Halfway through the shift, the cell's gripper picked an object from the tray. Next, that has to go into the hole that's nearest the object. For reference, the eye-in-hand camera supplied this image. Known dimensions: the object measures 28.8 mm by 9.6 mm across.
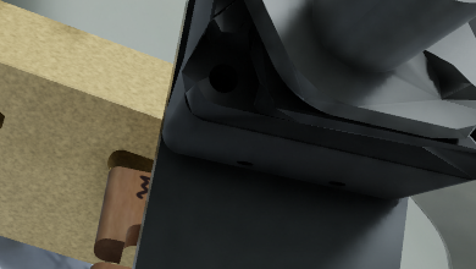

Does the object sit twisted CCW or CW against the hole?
It sits twisted 9° CCW.
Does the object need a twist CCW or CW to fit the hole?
It needs a 9° twist CW.
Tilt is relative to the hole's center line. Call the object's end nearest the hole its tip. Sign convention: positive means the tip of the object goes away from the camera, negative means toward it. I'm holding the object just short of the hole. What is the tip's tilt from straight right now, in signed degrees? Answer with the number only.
8
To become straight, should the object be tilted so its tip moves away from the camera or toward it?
It should be tilted so its tip moves toward the camera.
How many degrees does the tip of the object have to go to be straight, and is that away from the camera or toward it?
8°, toward the camera
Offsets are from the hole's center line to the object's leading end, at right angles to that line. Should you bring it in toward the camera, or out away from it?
Out away from it
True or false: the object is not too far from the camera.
True
